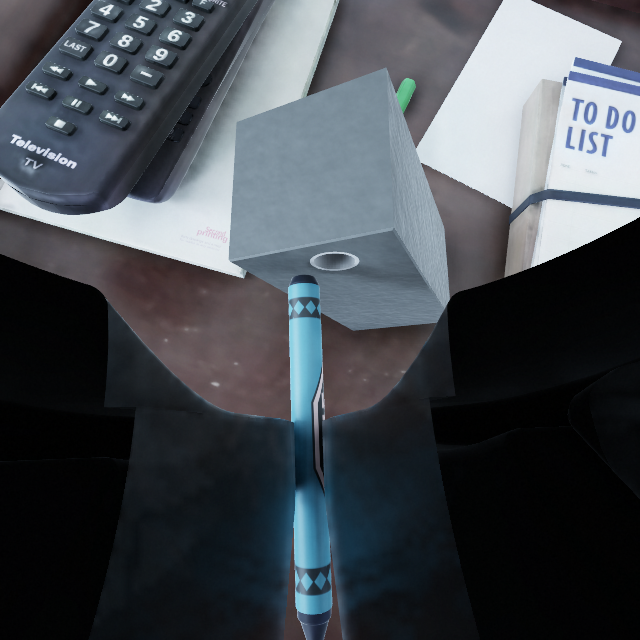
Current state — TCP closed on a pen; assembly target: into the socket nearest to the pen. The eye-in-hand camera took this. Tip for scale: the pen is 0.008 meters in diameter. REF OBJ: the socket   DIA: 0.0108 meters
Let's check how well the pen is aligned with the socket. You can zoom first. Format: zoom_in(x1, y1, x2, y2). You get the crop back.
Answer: zoom_in(220, 240, 380, 400)
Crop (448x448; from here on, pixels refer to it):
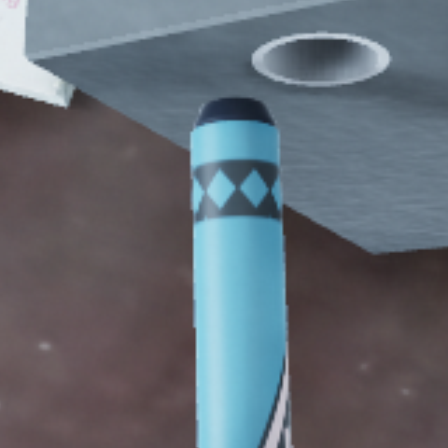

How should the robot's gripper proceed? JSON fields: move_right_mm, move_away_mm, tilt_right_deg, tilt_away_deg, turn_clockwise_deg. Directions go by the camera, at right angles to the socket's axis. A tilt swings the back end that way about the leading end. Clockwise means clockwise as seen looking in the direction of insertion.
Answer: {"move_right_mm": 8.0, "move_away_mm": -0.3, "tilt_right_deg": -2, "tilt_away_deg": -2, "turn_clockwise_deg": 0}
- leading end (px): [233, 101]
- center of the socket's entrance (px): [320, 60]
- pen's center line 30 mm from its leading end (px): [244, 434]
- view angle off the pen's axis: 71.8 degrees
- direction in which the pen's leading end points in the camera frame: [-0.04, -0.98, 0.21]
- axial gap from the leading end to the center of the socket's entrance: 3.9 mm
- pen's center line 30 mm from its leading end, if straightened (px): [230, 434]
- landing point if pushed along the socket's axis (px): [234, 61]
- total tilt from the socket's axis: 3.0 degrees
